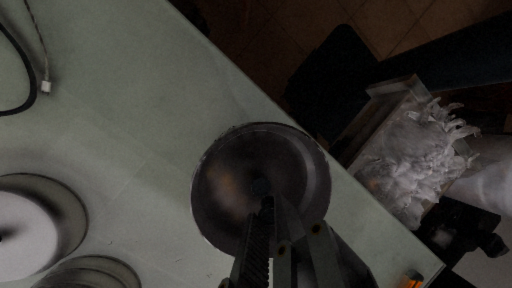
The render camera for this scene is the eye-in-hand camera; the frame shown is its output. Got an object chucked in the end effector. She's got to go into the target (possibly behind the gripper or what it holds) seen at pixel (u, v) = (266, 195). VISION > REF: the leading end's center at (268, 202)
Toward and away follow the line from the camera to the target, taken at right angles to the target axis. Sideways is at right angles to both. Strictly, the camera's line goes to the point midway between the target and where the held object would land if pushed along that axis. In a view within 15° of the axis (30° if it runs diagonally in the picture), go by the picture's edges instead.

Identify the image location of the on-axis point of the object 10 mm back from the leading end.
(270, 210)
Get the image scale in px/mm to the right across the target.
0.9
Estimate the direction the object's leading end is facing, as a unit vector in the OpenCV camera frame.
[-0.09, -0.41, 0.91]
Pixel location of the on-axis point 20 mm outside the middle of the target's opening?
(271, 205)
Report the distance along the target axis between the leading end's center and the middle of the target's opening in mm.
13.0 mm
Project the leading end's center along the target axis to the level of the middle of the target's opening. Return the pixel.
(265, 195)
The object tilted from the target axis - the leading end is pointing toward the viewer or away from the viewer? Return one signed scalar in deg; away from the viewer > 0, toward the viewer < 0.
-13
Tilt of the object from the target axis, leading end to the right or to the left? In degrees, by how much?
10° right
